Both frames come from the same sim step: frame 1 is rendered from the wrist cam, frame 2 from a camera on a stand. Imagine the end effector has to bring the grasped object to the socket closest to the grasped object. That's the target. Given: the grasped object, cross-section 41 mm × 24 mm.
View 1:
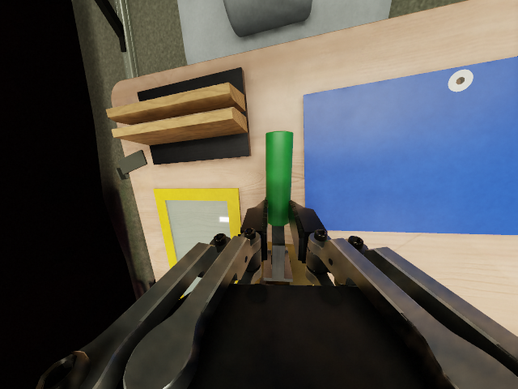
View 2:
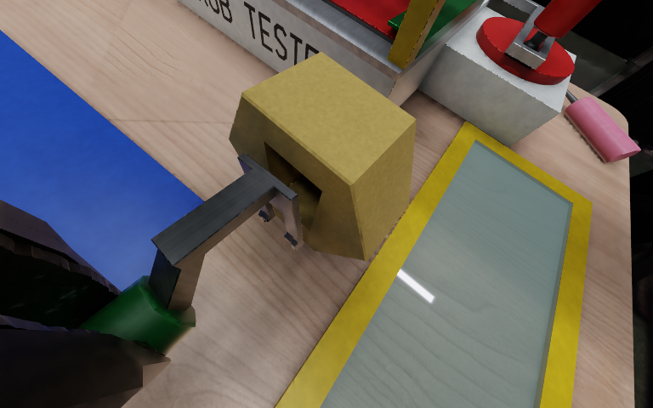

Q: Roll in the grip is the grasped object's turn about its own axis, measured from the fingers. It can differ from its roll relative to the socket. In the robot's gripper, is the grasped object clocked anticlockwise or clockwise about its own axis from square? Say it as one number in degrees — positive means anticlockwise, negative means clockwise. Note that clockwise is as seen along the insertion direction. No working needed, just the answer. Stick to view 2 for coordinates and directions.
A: 0
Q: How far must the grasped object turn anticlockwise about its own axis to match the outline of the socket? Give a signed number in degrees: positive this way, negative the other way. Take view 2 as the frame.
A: -9
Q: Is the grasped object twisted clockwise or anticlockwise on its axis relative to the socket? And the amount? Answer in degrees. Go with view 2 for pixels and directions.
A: Anticlockwise, 9 degrees
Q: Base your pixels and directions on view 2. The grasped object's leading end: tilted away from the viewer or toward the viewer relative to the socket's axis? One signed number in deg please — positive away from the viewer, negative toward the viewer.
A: 1
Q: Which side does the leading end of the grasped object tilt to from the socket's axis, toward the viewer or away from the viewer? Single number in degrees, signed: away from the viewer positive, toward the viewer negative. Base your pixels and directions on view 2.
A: 1
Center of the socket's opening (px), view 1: (276, 269)
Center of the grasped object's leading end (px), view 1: (276, 263)
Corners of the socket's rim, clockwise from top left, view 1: (267, 254), (290, 257), (289, 290), (258, 285)
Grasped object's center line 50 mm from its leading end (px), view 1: (277, 214)
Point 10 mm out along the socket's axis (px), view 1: (276, 260)
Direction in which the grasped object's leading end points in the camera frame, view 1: [0.01, 0.97, 0.26]
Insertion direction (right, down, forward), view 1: [0.01, 0.97, 0.23]
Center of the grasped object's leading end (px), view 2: (279, 206)
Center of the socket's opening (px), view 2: (291, 195)
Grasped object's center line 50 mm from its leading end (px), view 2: (147, 319)
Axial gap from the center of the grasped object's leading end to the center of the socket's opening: 6.5 mm
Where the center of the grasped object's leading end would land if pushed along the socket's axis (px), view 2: (291, 195)
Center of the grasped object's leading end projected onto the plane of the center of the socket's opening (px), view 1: (276, 269)
